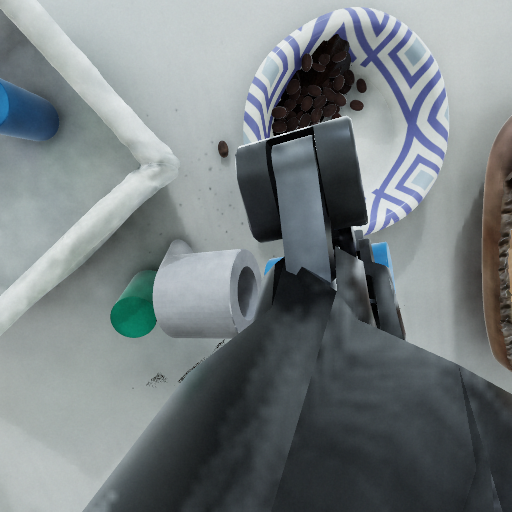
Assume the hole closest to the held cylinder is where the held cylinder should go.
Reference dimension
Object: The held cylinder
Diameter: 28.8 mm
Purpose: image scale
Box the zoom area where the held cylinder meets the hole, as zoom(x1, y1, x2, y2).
zoom(170, 120, 430, 380)
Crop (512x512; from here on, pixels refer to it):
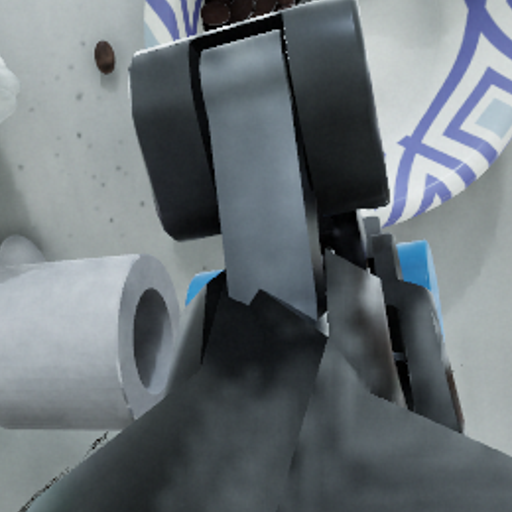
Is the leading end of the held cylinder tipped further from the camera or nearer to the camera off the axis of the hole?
Further
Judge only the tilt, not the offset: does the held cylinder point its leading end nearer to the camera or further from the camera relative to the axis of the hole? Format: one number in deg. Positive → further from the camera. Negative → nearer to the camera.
5
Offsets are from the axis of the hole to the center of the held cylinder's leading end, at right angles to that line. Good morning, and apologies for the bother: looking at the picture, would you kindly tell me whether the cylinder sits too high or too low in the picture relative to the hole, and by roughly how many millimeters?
Too high, by 4.1 mm
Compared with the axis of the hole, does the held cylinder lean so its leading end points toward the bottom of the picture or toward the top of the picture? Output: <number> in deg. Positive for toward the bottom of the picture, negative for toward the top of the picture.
3
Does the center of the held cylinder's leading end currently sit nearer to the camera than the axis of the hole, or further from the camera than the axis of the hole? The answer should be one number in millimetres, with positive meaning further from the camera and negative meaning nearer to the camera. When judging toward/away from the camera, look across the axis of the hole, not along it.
-11.8
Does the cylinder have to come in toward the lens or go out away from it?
out
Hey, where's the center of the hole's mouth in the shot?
[154, 340]
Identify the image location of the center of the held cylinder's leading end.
[206, 324]
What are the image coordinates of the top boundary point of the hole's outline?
[152, 287]
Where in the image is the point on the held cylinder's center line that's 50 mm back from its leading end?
[392, 303]
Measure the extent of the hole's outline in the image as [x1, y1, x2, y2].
[132, 287, 172, 394]
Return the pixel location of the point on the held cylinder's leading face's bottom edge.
[211, 376]
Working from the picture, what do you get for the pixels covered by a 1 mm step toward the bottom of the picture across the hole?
3.3
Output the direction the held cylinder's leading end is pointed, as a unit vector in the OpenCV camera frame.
[-0.90, 0.14, 0.42]
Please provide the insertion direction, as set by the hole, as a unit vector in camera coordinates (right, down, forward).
[-0.93, 0.08, 0.35]
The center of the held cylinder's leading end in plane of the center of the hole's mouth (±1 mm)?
No
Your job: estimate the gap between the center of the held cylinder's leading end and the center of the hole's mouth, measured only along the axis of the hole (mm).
20.6 mm
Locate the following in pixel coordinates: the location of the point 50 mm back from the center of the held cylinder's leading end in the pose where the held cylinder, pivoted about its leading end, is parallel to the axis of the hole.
[395, 314]
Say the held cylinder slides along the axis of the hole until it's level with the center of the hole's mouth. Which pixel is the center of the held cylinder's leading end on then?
[138, 327]
